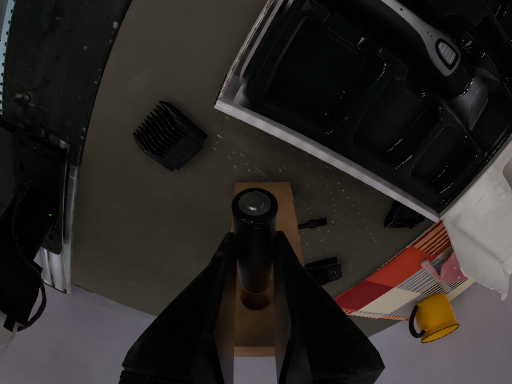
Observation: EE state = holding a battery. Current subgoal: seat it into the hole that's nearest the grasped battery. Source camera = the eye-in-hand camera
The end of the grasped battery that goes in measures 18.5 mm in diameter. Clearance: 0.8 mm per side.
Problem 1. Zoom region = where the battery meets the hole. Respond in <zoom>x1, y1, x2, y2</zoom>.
<zoom>140, 170, 310, 340</zoom>
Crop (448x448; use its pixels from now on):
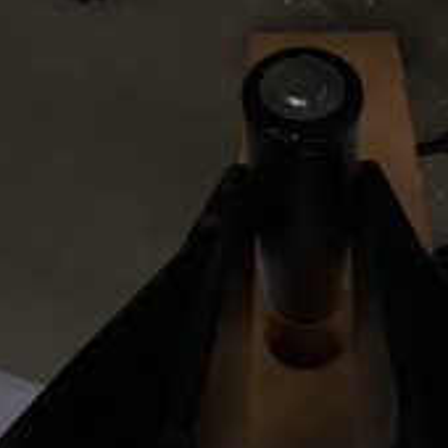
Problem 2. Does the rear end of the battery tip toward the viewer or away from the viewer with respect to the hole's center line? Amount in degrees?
Toward, 5 deg
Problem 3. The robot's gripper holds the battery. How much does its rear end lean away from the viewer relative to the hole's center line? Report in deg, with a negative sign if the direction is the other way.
-5
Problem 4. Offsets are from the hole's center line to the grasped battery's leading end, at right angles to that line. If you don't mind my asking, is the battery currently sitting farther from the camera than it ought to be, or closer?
farther
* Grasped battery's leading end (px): x=305, y=290
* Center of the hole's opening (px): x=305, y=332
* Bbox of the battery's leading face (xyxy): [264, 254, 346, 327]
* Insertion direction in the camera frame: [0.01, 0.76, 0.64]
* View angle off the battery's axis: 26 deg
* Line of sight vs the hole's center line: 27 deg
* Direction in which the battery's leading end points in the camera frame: [0.01, 0.71, 0.71]
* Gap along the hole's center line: 17.6 mm
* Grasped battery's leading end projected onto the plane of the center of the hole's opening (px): x=305, y=326
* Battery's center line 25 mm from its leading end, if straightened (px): x=304, y=225
